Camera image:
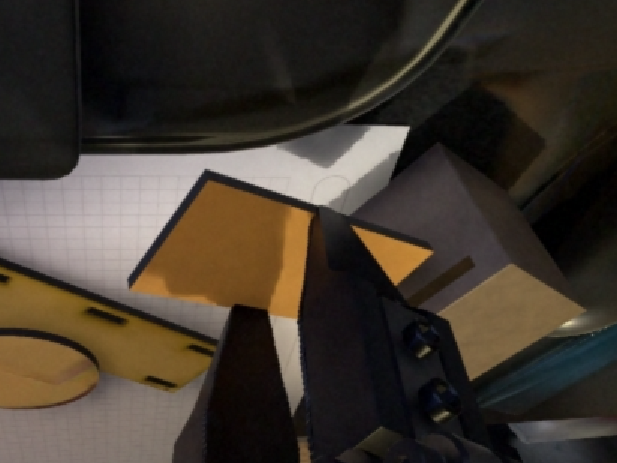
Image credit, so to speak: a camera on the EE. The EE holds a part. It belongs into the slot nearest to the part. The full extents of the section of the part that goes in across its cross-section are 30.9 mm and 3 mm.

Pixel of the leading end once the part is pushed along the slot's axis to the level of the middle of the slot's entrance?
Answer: (419, 302)

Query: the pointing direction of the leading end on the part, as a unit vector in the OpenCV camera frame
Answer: [0.82, 0.27, 0.51]

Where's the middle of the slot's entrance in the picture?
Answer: (421, 296)

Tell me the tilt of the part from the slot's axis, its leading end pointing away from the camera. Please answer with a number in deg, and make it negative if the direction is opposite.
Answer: 0

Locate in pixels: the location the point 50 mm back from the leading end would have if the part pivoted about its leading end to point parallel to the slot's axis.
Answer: (231, 208)

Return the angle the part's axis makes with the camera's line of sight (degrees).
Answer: 43 deg

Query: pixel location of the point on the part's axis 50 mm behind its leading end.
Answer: (216, 244)

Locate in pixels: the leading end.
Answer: (388, 287)

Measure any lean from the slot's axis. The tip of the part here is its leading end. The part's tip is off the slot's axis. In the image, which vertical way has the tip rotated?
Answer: Up

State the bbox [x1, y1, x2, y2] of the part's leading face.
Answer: [347, 241, 434, 328]

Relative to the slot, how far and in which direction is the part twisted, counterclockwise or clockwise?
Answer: It's twisted 2° counterclockwise.

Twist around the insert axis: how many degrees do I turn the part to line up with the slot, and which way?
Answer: 2°, clockwise

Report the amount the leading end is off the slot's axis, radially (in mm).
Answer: 1.7 mm
